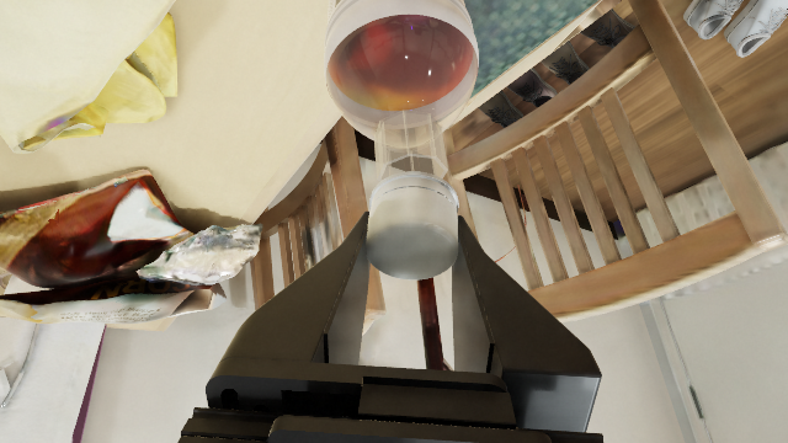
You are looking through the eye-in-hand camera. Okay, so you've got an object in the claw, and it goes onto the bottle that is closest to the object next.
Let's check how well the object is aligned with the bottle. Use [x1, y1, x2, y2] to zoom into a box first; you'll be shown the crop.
[350, 130, 520, 300]
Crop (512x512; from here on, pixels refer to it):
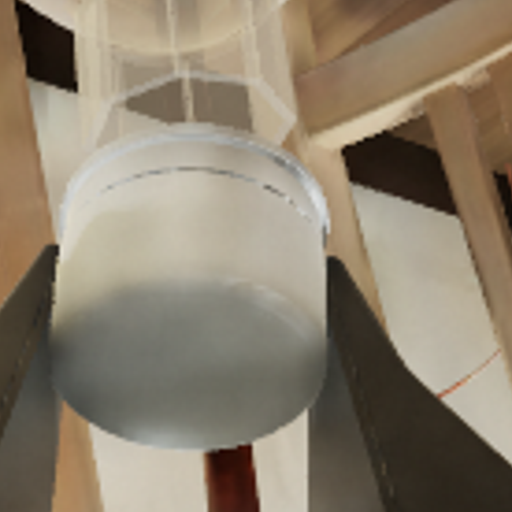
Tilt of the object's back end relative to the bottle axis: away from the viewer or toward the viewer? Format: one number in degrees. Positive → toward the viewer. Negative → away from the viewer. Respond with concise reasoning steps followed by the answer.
If it were straight, the object would be seen about 60° from end-on
It's seen about 46° from end-on
Its back end leans 60 - 46 = 14° toward the viewer, so its leading end points away from the viewer
=> 14
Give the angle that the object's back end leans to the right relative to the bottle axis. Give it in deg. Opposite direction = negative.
-6
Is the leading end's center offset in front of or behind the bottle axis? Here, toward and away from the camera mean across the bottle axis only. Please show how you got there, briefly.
Leading end at [193, 221], bottle at [189, 134]
Gap along the axis ≈ 10.3 mm
Pushed straight on, it lands at [185, 149]
Its miss has a component of 13.8 px away from the viewer
Scale that way ≈ 4.46 px/mm
Offset = 13.8 / 4.46 = 3.1 mm
=> behind
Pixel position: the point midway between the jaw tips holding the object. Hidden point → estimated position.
[199, 296]
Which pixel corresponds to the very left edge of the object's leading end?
[61, 226]
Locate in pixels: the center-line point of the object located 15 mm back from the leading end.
[190, 316]
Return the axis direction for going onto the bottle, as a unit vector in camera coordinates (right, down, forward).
[-0.07, -0.88, 0.46]
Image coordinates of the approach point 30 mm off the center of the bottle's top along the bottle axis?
[214, 360]
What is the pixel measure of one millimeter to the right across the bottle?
8.3
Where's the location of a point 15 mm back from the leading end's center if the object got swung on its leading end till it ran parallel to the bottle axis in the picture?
[205, 334]
